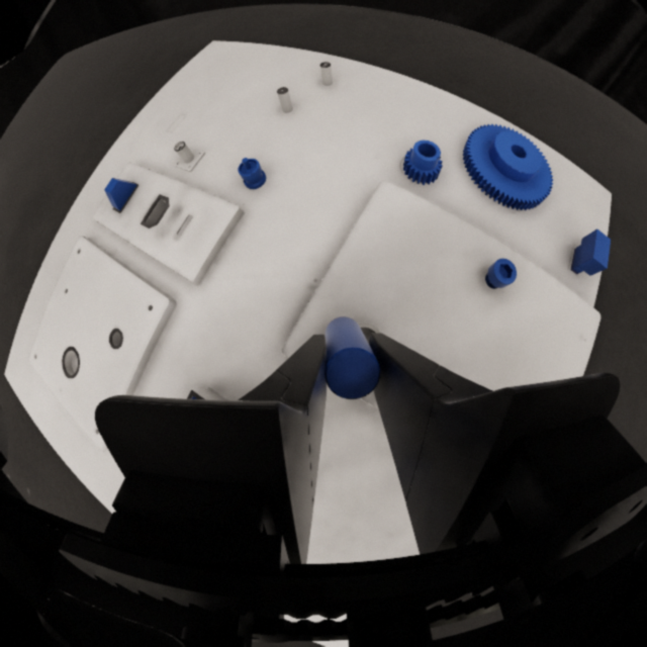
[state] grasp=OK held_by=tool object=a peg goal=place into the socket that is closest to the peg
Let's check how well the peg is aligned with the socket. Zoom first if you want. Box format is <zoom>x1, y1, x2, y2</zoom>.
<zoom>290, 220, 460, 390</zoom>
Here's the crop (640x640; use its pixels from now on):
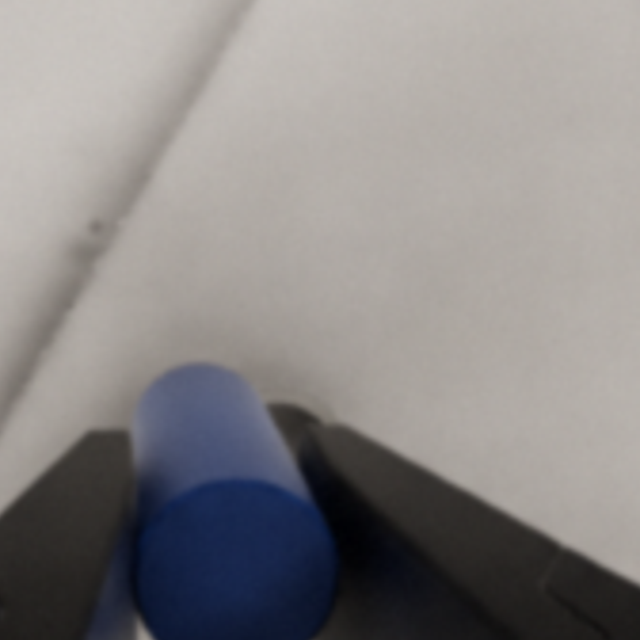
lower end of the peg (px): (200, 429)
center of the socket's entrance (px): (279, 456)
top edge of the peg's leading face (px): (201, 361)
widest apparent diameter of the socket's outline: 138 px
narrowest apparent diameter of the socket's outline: 136 px
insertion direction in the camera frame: [0.10, 0.14, 0.99]
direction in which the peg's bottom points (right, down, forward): [0.00, -0.20, 0.98]

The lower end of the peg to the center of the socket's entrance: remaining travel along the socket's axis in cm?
Can't tell exactly when looking along the axis: about 0.00 to 1.00 cm. A look from the side would help.
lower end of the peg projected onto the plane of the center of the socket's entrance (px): (202, 436)

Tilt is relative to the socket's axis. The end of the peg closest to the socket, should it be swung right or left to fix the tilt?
It should be swung right.

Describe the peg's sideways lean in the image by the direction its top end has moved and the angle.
Right, 5°

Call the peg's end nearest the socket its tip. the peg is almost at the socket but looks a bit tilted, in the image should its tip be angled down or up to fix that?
its tip should be angled down.

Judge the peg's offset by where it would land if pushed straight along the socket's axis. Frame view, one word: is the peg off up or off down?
up

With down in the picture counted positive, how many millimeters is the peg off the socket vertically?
-2.7 mm

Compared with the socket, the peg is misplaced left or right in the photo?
Left

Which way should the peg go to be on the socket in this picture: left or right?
right
